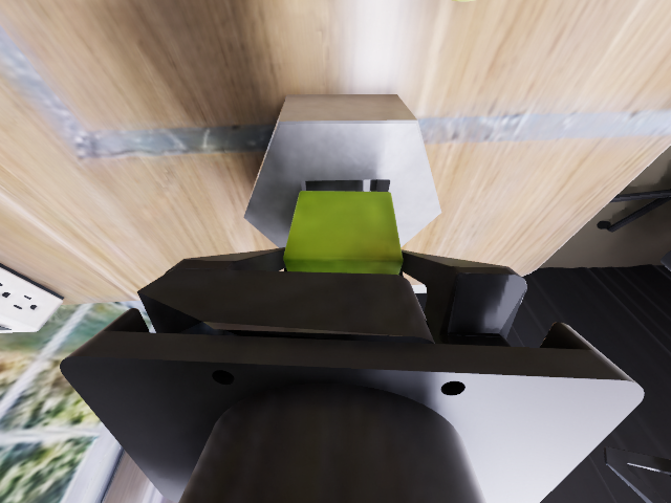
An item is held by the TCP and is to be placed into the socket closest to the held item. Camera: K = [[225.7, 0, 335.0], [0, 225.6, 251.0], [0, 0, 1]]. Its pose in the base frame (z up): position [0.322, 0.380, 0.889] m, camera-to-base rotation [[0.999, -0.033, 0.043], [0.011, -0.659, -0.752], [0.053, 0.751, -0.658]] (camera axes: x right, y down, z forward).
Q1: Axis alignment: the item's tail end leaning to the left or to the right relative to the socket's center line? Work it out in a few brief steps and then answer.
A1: Leading end at (344,223)
30 mm back along its center line: (343,257)
If it were straight, that would be at (348,255)
The difference has a component of 5.1 px to the left
At about 1.6 px/mm, that's 5.1 / 1.6 = 3.2 mm
Its tail end leans asin(3.2 / 30) = 6° that way, so its leading end points to the right
Answer: Left

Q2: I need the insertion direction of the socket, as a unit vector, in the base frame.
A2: [0.00, 0.00, -1.00]

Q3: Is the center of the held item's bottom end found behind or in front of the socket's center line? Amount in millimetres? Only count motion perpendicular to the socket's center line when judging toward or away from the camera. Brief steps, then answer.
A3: Leading end at (344,223), socket at (344,215)
Gap along the axis ≈ 8.7 mm
Pushed straight in, it lands at (343,215)
Its miss has a component of 0.3 px away from the viewer
Scale that way ≈ 1.05 px/mm
Offset = 0.3 / 1.05 = 0.3 mm
Answer: Behind, 0.3 mm

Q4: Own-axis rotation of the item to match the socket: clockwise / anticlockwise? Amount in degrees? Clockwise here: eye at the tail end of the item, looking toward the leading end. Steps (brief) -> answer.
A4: Across its leading end, its midline runs from (305,222) to (384,224)
Matched to the socket, that would run from (304,222) to (384,225)
So it's rolled about 2° anticlockwise
Answer: Clockwise, 2 degrees

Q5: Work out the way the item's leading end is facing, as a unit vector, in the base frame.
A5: [0.10, 0.04, -0.99]
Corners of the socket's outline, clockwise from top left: (300,181), (391,179), (377,241), (308,243)
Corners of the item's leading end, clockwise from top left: (299,189), (391,190), (379,250), (309,248)
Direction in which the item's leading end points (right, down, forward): [0.05, -0.77, 0.63]
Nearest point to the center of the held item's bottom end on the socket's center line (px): (345,223)
